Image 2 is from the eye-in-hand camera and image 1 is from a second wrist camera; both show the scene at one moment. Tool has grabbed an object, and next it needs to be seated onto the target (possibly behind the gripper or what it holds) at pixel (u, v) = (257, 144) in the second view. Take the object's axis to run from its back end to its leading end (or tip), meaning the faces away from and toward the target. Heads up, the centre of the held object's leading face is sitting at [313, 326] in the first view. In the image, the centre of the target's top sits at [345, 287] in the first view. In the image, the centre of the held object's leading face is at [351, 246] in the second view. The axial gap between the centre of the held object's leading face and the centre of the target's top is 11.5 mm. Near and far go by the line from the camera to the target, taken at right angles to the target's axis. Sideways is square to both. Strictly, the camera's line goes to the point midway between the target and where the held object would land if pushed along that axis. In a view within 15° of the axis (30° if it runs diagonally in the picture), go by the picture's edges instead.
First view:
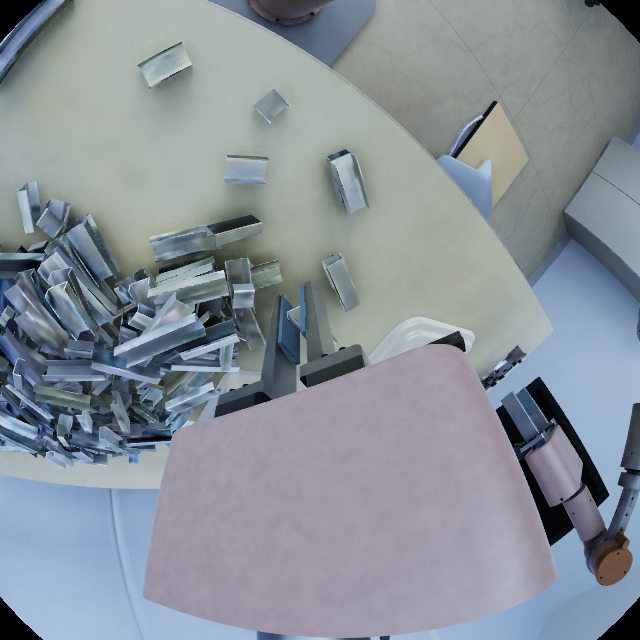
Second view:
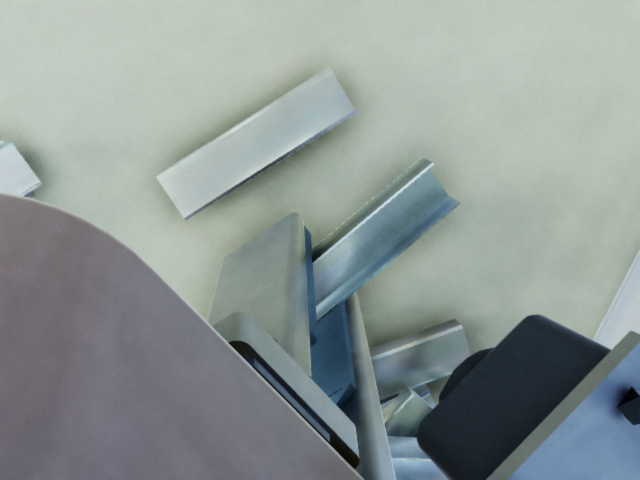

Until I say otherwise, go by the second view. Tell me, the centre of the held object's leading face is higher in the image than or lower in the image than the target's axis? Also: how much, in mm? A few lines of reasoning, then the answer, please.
Leading end at [351, 246], target at [257, 144]
Gap along the axis ≈ 11.5 mm
Pushed straight on, it lands at [343, 237]
Its miss has a component of 94.4 px down in the image
Scale that way ≈ 4.09 px/mm
Offset = 94.4 / 4.09 = 23.1 mm
Answer: lower, 23.1 mm

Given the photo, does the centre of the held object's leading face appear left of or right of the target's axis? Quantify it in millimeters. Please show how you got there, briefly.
Leading end at [351, 246], target at [257, 144]
Gap along the axis ≈ 11.5 mm
Pushed straight on, it lands at [343, 237]
Its miss has a component of 85.7 px right
Scale that way ≈ 4.09 px/mm
Offset = 85.7 / 4.09 = 21.0 mm
Answer: right, 21.0 mm

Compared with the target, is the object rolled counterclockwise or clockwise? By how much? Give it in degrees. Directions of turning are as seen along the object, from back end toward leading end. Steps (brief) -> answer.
Across its leading end, its midline runs from [268, 316] to [435, 176]
Matched to the target, that would run from [260, 307] to [441, 187]
So it's rolled about 7° counterclockwise
Answer: counterclockwise, 7°

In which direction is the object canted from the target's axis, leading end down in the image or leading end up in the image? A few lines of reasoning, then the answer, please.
Leading end at [351, 246]
10 mm back along its center line: [366, 261]
If it were straight, that would be at [359, 255]
The difference has a component of 6.3 px down in the image
At about 4.48 px/mm, that's 6.3 / 4.48 = 1.4 mm
Its back end leans asin(1.4 / 10) = 8° that way, so its leading end points up in the image
Answer: up

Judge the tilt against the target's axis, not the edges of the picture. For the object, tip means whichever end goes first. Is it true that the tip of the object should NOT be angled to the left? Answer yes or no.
yes

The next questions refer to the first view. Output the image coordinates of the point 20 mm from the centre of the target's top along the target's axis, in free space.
[358, 307]

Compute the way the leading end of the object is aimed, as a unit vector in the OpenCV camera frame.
[-0.19, -0.81, 0.56]

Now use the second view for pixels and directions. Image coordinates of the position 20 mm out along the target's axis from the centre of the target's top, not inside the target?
[261, 149]

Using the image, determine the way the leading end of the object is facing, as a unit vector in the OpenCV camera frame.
[-0.28, -0.31, 0.91]

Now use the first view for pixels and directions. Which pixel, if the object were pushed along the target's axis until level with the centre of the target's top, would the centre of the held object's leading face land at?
[307, 314]
